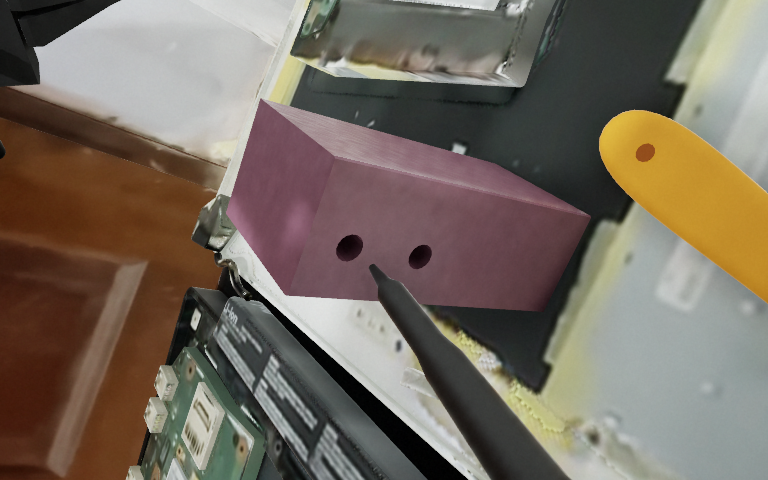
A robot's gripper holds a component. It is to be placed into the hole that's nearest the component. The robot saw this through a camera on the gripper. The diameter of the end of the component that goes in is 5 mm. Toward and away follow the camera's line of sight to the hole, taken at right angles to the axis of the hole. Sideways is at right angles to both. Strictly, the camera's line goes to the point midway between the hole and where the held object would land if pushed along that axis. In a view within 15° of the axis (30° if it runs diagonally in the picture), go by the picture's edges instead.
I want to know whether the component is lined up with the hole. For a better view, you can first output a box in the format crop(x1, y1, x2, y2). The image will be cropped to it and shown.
crop(280, 110, 540, 370)
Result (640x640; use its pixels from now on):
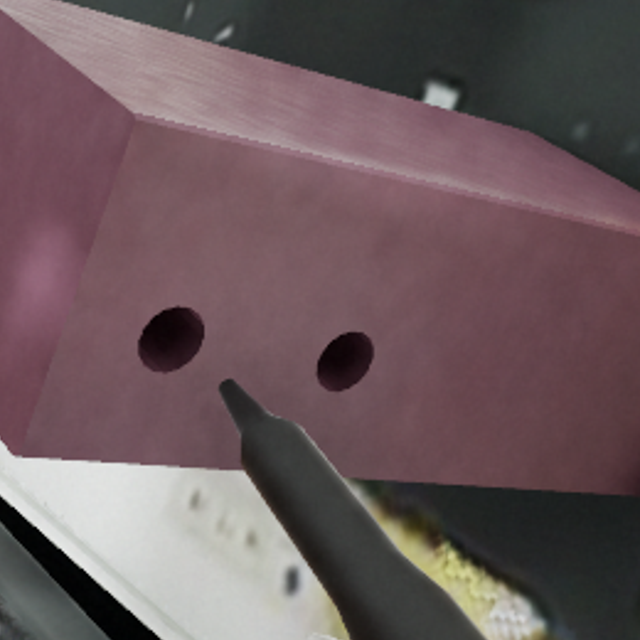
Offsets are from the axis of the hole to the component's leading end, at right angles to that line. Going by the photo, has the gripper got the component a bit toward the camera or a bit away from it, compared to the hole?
A bit toward the camera, 2.6 mm.
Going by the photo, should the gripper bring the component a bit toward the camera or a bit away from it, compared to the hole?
A bit away from the camera, 2.6 mm.
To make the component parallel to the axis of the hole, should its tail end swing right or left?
right
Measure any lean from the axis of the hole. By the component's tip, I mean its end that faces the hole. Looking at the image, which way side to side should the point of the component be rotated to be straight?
Left
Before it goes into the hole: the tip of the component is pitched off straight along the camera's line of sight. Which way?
Toward the lens
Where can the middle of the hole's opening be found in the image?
(171, 340)
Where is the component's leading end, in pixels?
(226, 386)
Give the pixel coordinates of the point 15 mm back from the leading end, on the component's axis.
(330, 527)
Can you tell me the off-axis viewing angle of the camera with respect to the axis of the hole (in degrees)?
40.1 degrees
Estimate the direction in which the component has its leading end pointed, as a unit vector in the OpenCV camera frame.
[-0.45, -0.56, 0.70]
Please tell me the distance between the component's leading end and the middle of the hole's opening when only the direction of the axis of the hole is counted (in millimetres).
10.9 mm
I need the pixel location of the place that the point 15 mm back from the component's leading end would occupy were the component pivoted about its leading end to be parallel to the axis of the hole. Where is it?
(343, 502)
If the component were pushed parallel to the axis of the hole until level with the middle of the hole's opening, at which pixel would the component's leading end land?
(157, 317)
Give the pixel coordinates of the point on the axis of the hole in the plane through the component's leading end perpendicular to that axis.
(241, 410)
